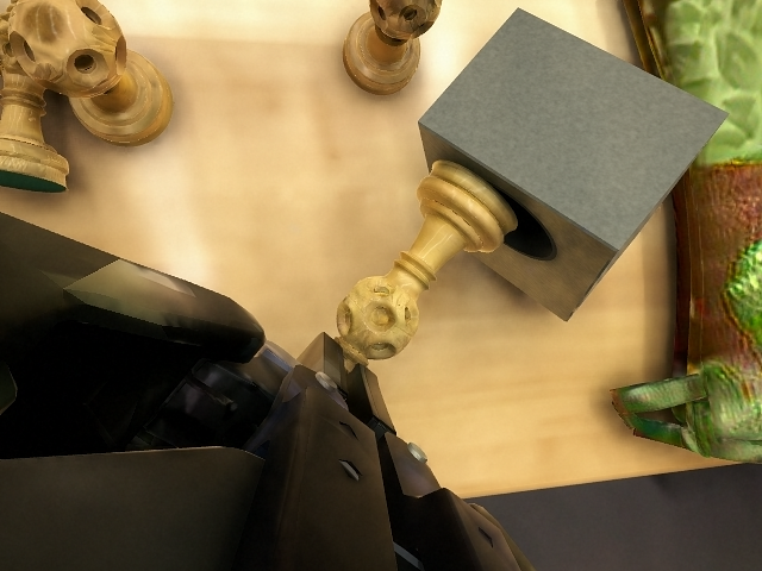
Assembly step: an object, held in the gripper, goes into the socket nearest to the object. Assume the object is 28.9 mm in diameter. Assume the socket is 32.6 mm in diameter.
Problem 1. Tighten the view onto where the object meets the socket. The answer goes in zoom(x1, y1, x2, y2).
zoom(250, 50, 580, 380)
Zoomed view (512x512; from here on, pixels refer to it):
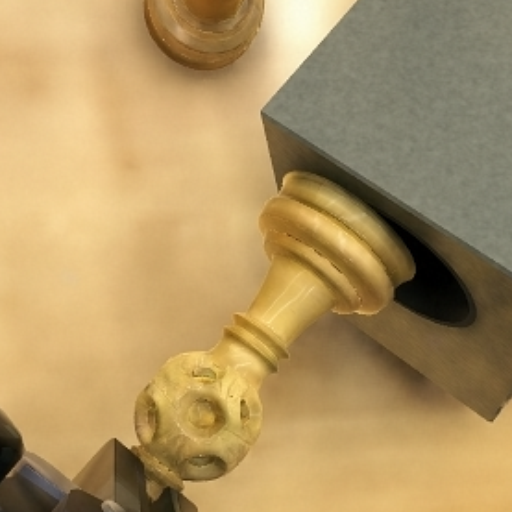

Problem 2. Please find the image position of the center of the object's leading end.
(347, 228)

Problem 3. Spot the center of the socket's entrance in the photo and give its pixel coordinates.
(391, 262)

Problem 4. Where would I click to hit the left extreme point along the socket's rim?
(321, 205)

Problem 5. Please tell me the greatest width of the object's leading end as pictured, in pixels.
163

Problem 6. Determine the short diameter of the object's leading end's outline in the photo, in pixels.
57

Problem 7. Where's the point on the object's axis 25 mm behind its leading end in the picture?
(259, 336)

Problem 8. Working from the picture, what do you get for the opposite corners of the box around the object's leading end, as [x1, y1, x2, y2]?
[283, 170, 415, 281]

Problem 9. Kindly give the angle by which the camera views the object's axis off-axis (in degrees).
70.4

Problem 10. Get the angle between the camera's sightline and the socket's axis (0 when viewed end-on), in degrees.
71.0

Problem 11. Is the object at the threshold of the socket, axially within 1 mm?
yes

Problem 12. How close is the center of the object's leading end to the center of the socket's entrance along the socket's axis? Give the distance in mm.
1 mm

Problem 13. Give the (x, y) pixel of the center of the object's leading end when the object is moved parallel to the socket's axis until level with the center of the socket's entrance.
(350, 224)

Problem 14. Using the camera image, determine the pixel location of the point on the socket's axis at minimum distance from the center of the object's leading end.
(388, 266)

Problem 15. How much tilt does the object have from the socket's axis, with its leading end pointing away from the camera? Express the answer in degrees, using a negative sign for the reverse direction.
0.6

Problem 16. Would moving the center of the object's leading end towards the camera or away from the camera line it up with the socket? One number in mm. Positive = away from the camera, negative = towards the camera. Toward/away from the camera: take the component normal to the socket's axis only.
2

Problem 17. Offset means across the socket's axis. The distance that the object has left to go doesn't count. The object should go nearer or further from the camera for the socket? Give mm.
Further, 2 mm.

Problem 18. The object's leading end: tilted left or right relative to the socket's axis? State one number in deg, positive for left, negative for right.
1.4
